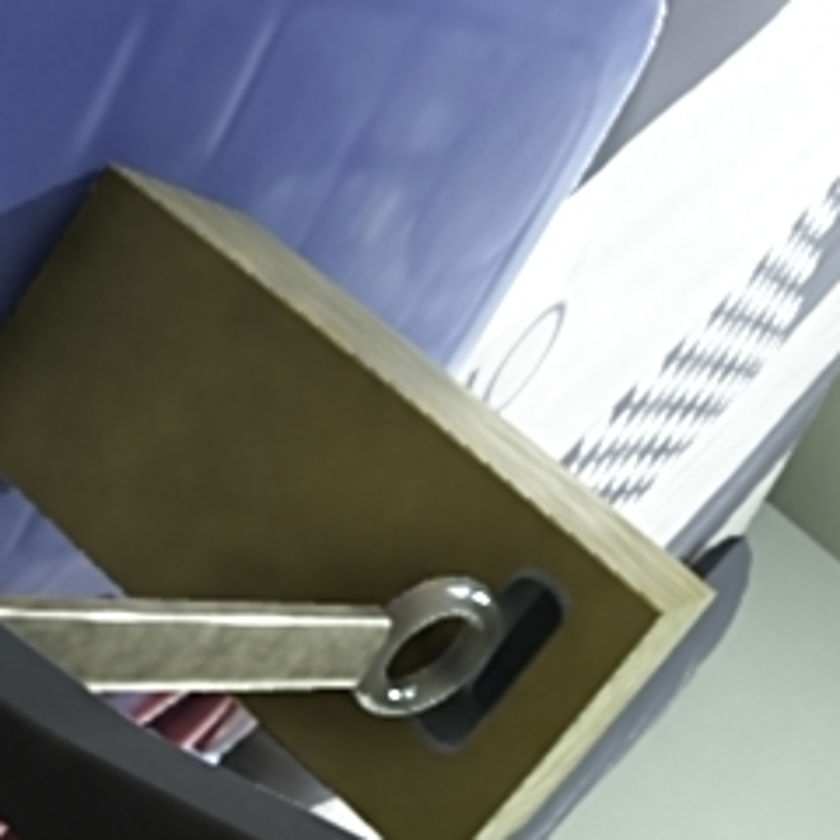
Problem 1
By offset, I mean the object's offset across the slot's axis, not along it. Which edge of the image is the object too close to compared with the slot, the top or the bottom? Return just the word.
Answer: top

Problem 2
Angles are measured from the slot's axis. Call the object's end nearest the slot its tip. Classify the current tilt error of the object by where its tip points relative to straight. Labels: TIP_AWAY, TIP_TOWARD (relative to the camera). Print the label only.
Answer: TIP_TOWARD

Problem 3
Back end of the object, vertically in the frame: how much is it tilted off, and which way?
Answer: 11°, up

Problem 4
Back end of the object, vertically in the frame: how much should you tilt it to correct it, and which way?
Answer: 11°, down
